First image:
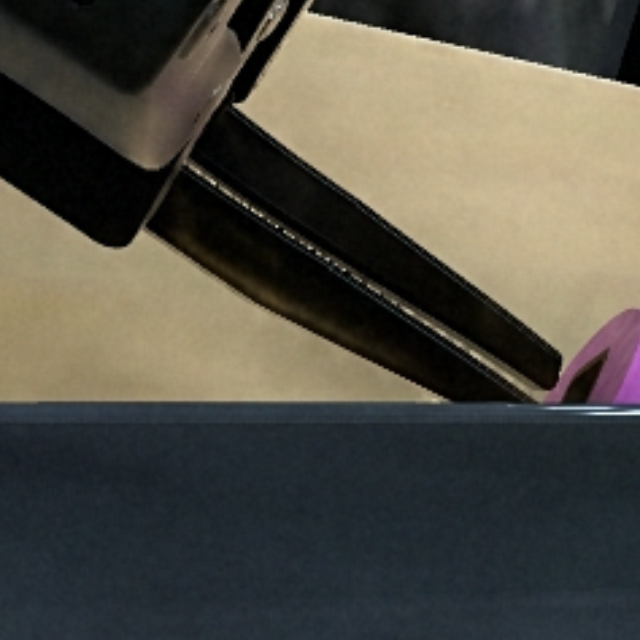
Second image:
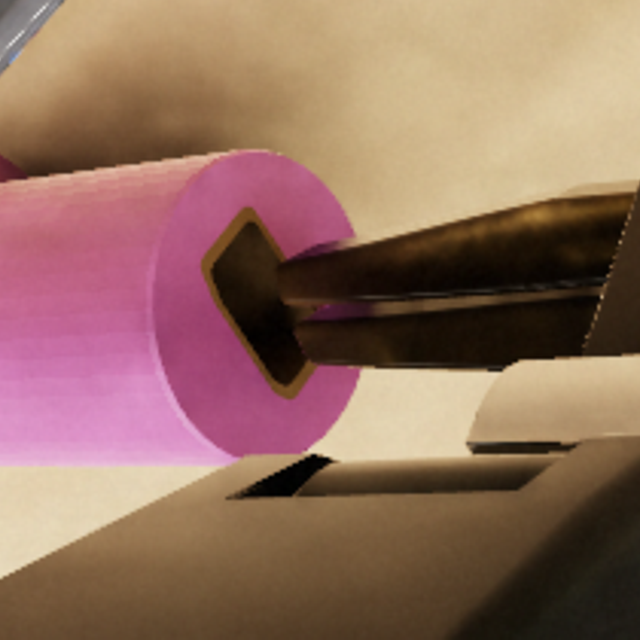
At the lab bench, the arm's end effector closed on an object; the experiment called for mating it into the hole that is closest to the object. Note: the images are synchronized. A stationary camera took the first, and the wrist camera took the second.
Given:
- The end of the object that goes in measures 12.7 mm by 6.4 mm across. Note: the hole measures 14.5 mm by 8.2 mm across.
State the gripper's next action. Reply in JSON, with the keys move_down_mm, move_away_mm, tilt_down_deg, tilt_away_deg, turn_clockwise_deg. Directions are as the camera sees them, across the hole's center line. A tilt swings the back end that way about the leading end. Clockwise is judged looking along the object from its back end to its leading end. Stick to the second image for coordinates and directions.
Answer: {"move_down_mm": 0.1, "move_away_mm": -2.3, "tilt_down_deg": -1, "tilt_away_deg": 0, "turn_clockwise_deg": -22}
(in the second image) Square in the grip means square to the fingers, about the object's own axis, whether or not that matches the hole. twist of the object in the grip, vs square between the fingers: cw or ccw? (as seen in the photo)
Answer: cw
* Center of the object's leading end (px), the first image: [545, 405]
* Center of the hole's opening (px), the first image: [564, 421]
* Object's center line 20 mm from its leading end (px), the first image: [389, 300]
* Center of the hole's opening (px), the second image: [267, 305]
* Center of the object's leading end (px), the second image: [302, 301]
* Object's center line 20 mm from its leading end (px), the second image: [473, 293]
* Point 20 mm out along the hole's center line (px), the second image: [438, 293]
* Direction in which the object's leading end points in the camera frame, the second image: [-0.79, 0.12, 0.60]
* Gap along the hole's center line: 2 mm
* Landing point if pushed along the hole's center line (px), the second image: [285, 302]
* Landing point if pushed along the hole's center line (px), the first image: [561, 416]
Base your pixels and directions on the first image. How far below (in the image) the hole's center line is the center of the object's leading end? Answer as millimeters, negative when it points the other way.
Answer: 0
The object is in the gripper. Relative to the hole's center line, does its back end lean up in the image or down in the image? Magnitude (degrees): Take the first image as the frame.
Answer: 1 degree up
